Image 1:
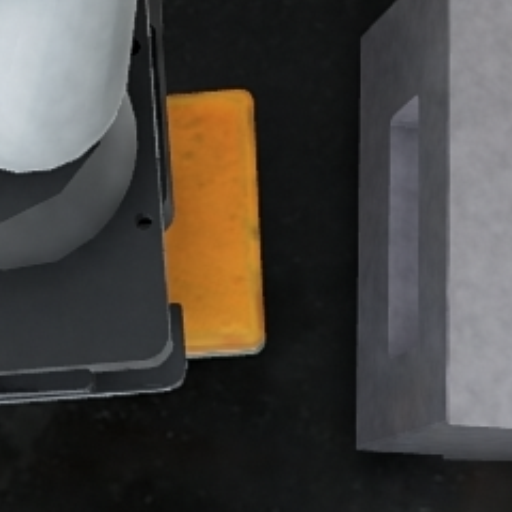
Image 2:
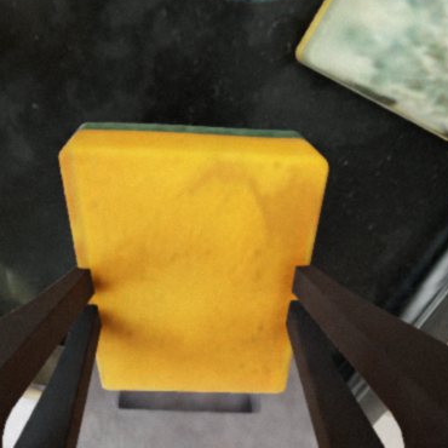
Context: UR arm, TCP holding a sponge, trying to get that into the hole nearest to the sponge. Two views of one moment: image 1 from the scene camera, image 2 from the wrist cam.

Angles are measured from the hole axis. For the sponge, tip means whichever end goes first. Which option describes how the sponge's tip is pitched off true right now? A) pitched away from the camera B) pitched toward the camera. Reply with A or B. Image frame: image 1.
B
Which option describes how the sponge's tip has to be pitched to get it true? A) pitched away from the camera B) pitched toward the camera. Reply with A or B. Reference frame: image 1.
A
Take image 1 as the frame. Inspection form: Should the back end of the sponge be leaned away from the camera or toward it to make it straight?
The back end should be leaned 14° toward the camera.
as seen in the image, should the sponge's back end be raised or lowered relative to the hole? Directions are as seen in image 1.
it should be raised.
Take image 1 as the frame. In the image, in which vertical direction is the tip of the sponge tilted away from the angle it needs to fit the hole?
Up
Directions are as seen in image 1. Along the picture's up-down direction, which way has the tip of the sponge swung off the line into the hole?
Upward
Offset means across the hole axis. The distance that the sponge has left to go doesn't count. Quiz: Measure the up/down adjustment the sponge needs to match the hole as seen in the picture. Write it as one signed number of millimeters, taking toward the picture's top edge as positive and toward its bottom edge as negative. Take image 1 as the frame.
+1.5 mm
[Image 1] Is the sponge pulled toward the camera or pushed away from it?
pulled
